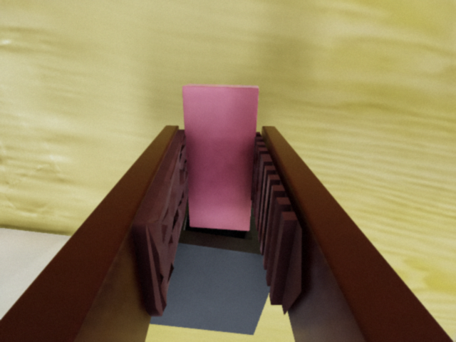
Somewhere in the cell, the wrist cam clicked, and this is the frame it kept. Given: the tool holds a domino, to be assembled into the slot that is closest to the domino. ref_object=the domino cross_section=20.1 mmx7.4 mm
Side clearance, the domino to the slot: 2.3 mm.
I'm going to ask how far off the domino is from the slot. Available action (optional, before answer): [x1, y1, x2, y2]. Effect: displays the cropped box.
[80, 50, 320, 290]
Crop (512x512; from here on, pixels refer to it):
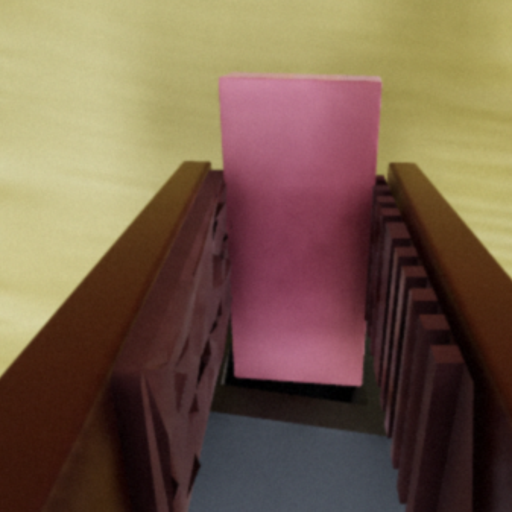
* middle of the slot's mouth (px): (296, 372)
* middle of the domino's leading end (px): (300, 368)
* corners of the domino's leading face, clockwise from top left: (244, 351), (362, 359), (361, 387), (234, 378)
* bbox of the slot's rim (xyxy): [220, 342, 368, 405]
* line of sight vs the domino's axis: 54°
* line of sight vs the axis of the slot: 54°
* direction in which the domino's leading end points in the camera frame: [-0.02, 0.91, 0.41]
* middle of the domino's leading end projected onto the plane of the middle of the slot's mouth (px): (295, 389)
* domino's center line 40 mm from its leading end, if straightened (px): (354, 123)
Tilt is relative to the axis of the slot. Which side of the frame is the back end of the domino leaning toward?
Left
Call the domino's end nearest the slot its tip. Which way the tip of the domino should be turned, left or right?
It should be turned to the left.
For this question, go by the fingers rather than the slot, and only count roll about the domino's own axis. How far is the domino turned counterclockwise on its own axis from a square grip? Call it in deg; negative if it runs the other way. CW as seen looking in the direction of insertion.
-7
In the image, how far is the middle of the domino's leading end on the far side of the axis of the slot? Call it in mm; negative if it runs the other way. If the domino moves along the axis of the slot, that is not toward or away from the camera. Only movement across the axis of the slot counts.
-5
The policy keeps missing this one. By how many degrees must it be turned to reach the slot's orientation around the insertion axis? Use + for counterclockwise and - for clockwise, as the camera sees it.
6°
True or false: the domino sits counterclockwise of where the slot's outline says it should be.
False.
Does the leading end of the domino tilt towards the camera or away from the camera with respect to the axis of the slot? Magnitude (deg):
away, 1°
